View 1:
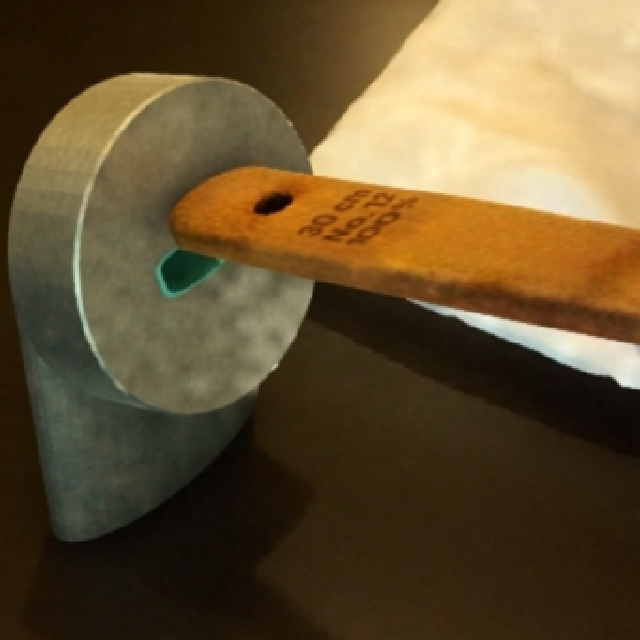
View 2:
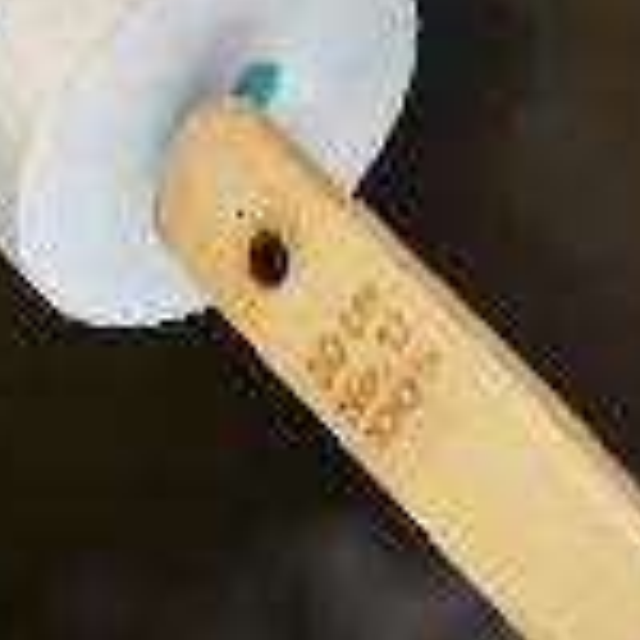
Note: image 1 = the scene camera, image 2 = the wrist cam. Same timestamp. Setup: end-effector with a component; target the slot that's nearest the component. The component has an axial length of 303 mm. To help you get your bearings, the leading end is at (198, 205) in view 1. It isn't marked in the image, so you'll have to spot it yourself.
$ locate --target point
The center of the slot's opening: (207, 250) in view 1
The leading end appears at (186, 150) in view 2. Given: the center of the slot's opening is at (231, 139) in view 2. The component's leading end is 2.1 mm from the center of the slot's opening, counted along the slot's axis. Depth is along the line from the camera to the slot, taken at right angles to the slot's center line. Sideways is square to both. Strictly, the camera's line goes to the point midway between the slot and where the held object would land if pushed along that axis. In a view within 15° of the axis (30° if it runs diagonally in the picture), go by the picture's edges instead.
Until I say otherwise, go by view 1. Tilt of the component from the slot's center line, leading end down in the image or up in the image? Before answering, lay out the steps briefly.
Leading end at (198, 205)
50 mm back along its center line: (414, 241)
If it were straight, that would be at (416, 233)
The difference has a component of 8.9 px down in the image
At about 6.43 px/mm, that's 8.9 / 6.43 = 1.4 mm
Its back end leans asin(1.4 / 50) = 2° that way, so its leading end points up in the image
Answer: Up
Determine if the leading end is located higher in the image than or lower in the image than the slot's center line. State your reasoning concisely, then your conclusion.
Leading end at (198, 205), slot at (207, 250)
Gap along the axis ≈ 2.1 mm
Pushed straight in, it lands at (190, 204)
Its miss has a component of 42.9 px up in the image
Scale that way ≈ 5.61 px/mm
Offset = 42.9 / 5.61 = 7.6 mm
Answer: Higher
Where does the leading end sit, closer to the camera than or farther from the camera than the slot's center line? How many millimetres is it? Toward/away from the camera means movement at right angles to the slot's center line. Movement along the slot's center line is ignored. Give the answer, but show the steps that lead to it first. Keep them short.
View 1: leading end at (198, 205), slot at (207, 250)
View 2: leading end at (186, 150), slot at (231, 139)
Let g be the gap along the axis, d the offset away from view 1's camera, and s the offset downward in view 1
s ≈ -7.7 mm
In view 1 it looks -2.7 mm out along the axis: 0.7 g + 0.72 d + 0.01 s = -2.7
In view 2 it looks 4.9 mm across the axis (down is positive): -0.99 d + 0.1 s = 4.9
Solving: g = 2.1 mm, d = -5.7 mm
Answer: Closer, 5.7 mm
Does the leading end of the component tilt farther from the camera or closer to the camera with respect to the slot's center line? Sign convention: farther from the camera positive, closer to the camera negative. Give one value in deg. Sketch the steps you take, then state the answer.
If it were straight, the component would be seen about 44° from end-on
It's seen about 43° from end-on
Its back end leans 44 - 43 = 1° closer to the camera, so its leading end points farther from the camera
Answer: 1
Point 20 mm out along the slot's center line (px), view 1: (287, 262)
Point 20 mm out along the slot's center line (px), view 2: (329, 236)
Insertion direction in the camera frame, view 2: [-0.63, -0.66, 0.40]
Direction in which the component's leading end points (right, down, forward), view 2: [-0.64, -0.67, 0.37]
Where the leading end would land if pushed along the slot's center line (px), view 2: (176, 140)
